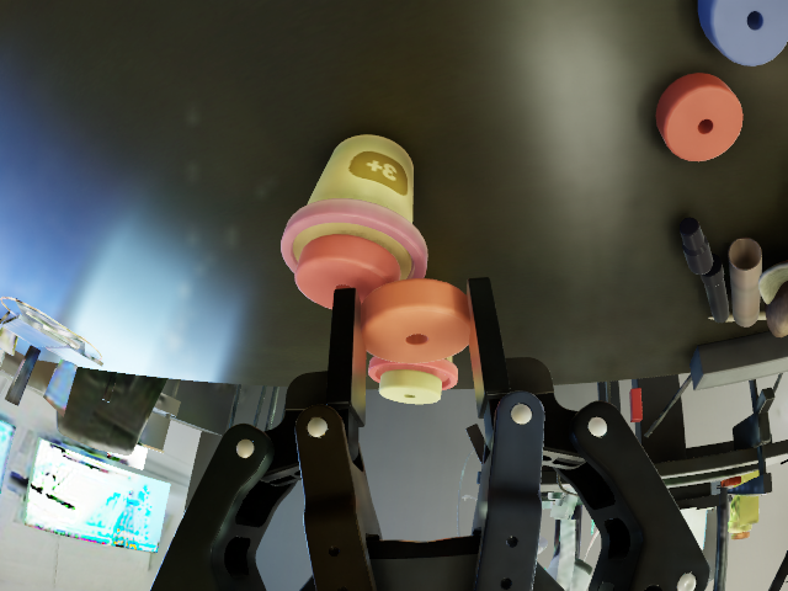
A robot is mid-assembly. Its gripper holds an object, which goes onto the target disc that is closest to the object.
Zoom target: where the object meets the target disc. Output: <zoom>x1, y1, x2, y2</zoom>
<zoom>160, 80, 640, 560</zoom>
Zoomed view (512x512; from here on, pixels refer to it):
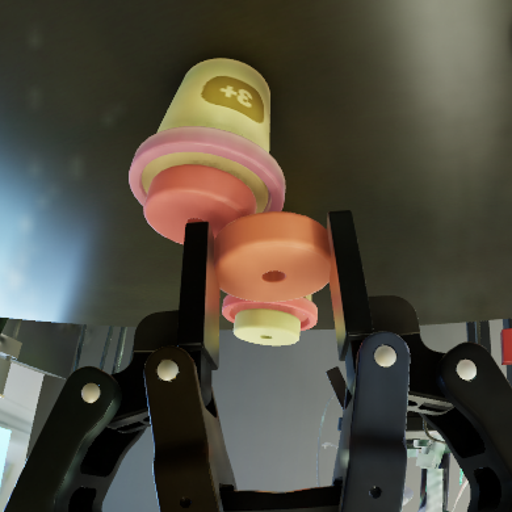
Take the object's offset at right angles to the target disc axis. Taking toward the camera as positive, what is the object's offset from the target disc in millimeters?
5.0 mm
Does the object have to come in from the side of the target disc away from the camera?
No
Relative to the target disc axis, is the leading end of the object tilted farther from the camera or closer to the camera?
Farther
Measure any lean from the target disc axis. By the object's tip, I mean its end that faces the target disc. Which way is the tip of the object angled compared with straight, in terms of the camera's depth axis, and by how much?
Away from the camera, 6.3°
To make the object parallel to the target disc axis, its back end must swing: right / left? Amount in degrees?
Left, 7.4°
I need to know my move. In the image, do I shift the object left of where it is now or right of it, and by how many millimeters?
Left of it, 24.7 mm
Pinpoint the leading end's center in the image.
[272, 246]
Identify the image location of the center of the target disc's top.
[197, 224]
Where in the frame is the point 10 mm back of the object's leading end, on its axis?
[273, 274]
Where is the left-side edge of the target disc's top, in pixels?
[142, 215]
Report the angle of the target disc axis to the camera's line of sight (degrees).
60.9°
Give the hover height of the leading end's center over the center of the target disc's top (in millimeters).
6.0 mm
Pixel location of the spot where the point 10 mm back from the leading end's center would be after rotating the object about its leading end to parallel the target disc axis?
[268, 275]
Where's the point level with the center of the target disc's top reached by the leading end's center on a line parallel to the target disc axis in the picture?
[274, 229]
